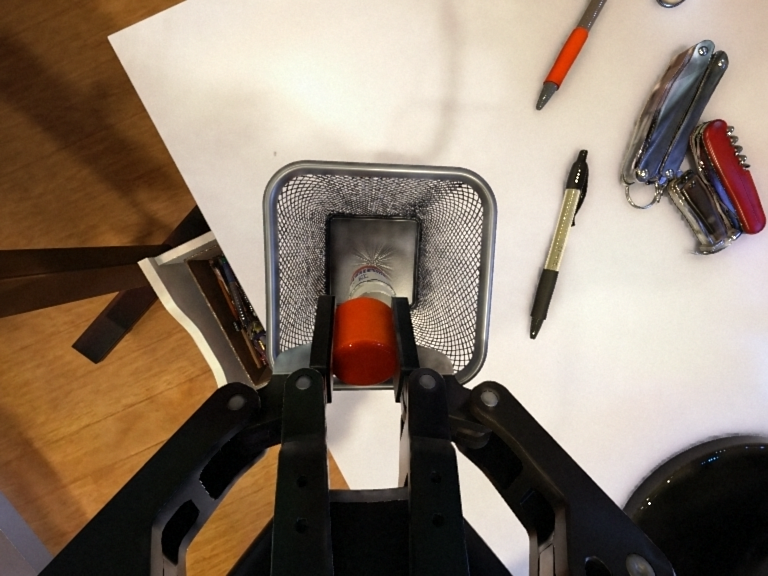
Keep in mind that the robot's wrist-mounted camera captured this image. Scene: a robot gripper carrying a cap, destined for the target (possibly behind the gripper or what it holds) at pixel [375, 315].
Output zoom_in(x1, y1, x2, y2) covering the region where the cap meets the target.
zoom_in(270, 250, 420, 400)
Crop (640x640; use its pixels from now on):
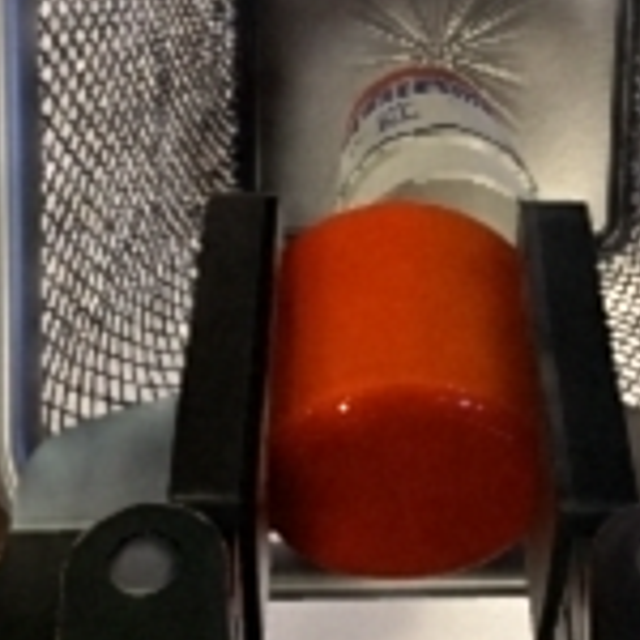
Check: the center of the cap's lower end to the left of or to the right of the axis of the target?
left
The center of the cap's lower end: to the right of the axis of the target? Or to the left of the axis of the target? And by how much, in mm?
left, 5.5 mm
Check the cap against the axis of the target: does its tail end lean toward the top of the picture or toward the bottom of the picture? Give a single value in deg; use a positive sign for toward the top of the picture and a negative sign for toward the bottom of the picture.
-29.1
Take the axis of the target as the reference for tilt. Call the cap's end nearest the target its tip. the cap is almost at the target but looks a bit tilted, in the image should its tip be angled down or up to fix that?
its tip should be angled down.
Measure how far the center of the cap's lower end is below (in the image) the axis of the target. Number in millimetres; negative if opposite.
+0.1
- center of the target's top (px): (449, 278)
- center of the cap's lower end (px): (399, 302)
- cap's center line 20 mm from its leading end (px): (403, 456)
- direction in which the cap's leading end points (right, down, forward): [-0.06, -0.62, 0.78]
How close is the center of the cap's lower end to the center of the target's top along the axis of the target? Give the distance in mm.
Unclear when looking along the axis: probably 0 to 14 mm. A look from the side would help.
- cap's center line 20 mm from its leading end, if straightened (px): (402, 360)
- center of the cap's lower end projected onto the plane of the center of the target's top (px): (398, 280)
